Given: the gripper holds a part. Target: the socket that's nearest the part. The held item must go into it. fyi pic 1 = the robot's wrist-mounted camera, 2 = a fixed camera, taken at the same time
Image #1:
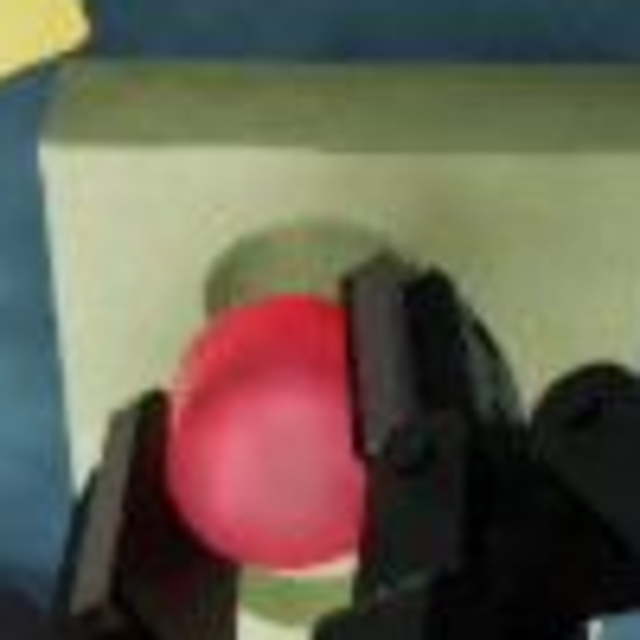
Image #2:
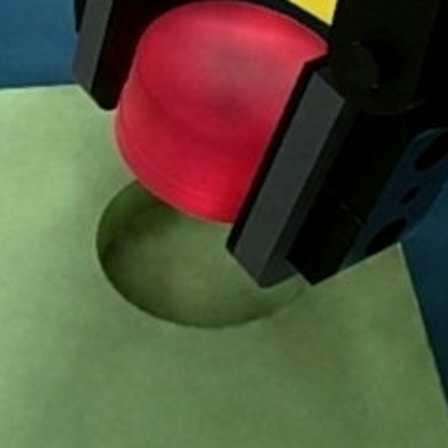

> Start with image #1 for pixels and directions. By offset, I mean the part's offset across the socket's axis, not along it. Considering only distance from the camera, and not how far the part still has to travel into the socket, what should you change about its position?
Move it farther from the camera

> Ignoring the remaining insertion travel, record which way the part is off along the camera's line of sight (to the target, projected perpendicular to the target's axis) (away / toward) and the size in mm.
Toward, 2.4 mm

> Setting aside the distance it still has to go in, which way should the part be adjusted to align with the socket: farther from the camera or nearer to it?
Farther

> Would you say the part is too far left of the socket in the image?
Yes

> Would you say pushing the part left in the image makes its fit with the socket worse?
Yes

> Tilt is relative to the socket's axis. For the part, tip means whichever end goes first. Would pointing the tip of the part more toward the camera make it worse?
No

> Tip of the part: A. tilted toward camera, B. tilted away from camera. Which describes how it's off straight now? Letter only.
B

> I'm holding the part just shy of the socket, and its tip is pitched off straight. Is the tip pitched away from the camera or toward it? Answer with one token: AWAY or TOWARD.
AWAY
